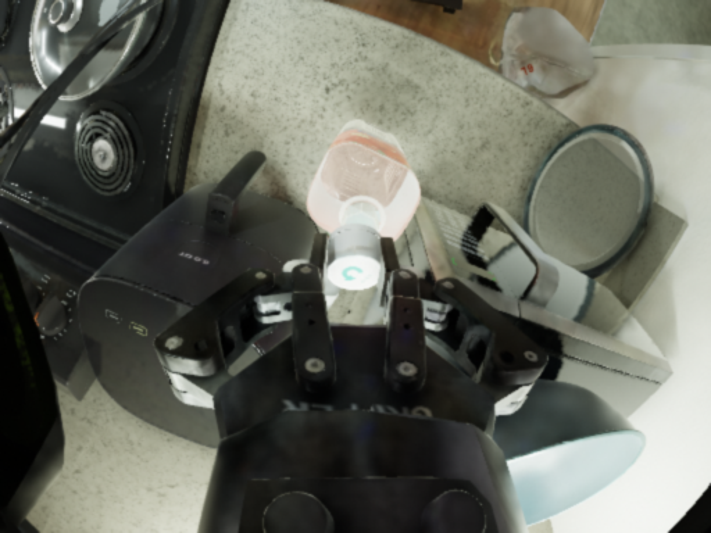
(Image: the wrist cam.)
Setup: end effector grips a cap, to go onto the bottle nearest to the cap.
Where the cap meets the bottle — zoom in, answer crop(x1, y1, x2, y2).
crop(280, 170, 420, 310)
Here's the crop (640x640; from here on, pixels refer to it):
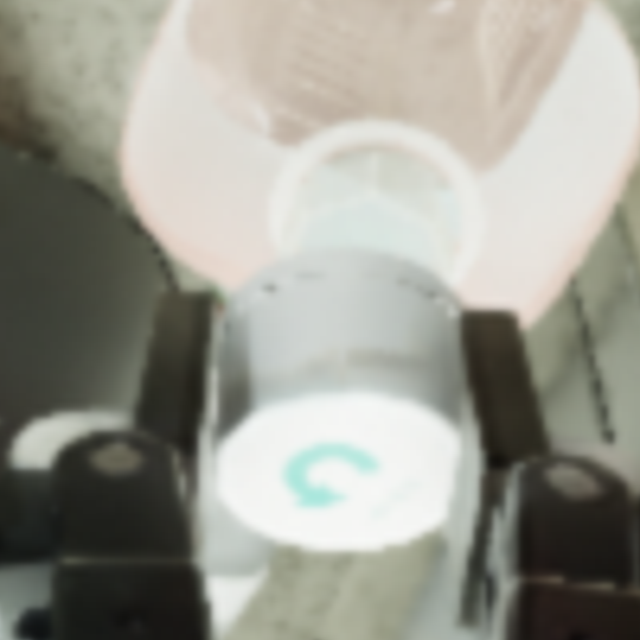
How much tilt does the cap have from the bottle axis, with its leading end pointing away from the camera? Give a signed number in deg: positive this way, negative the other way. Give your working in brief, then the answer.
Leading end at (346, 336)
20 mm back along its center line: (344, 460)
If it were straight, that would be at (338, 415)
The difference has a component of 48.4 px further from the camera
At about 7.58 px/mm, that's 48.4 / 7.58 = 6.4 mm
Its rear end leans asin(6.4 / 20) = 19° that way, so its leading end points nearer to the camera
Answer: -19
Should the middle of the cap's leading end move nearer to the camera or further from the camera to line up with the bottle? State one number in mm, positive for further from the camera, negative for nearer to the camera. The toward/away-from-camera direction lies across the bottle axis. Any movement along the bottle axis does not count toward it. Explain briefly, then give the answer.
Leading end at (346, 336), bottle at (363, 275)
Gap along the axis ≈ 25.3 mm
Pushed straight on, it lands at (353, 255)
Its miss has a component of 19.1 px nearer to the camera
Scale that way ≈ 6.54 px/mm
Offset = 19.1 / 6.54 = 2.9 mm
Answer: 2.9
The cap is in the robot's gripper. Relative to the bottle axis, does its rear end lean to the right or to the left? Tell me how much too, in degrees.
Right, 3°
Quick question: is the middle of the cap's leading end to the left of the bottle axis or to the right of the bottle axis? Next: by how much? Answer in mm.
Left, 1.6 mm
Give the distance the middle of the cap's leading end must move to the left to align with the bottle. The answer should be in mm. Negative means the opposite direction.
-1.6
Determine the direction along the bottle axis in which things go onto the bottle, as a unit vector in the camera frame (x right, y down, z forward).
[0.04, -0.51, 0.86]
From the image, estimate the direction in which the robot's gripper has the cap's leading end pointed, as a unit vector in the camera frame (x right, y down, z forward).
[0.01, -0.76, 0.65]
